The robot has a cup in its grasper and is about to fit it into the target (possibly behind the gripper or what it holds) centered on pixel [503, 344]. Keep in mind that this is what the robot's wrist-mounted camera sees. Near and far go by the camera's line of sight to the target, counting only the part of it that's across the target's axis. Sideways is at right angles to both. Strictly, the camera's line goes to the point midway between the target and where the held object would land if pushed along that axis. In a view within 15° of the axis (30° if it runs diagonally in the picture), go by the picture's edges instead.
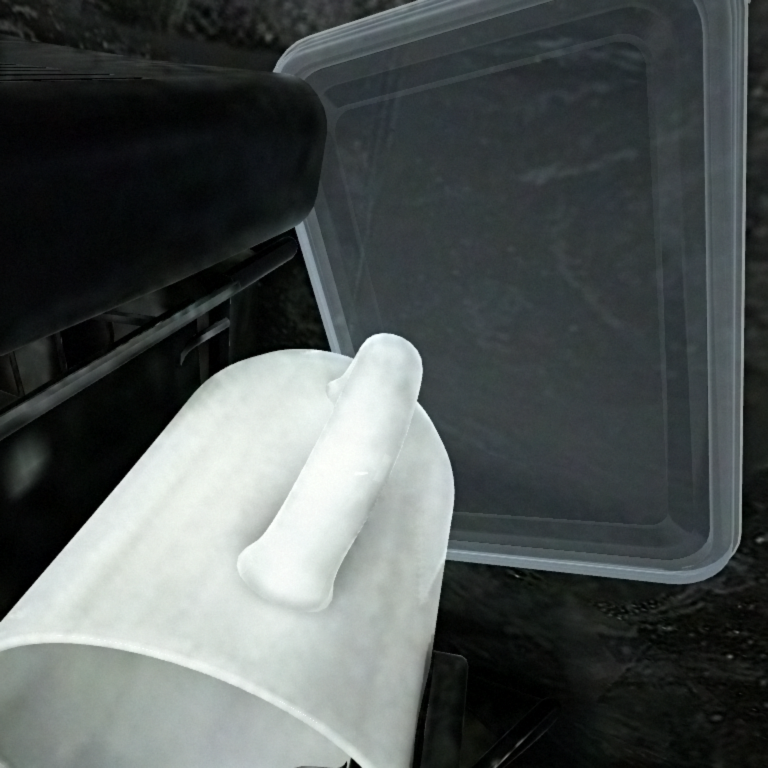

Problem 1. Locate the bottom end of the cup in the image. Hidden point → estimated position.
(324, 450)

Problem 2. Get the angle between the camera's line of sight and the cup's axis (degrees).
43 degrees

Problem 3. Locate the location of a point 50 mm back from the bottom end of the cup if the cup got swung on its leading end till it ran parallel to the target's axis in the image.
(221, 577)

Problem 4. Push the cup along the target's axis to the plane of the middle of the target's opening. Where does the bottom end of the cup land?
(415, 339)

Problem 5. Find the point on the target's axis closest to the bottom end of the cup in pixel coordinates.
(437, 466)

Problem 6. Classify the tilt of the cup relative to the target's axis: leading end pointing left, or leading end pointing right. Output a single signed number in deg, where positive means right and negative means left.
-11

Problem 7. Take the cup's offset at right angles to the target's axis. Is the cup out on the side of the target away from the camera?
Yes

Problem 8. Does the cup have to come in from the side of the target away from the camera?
Yes
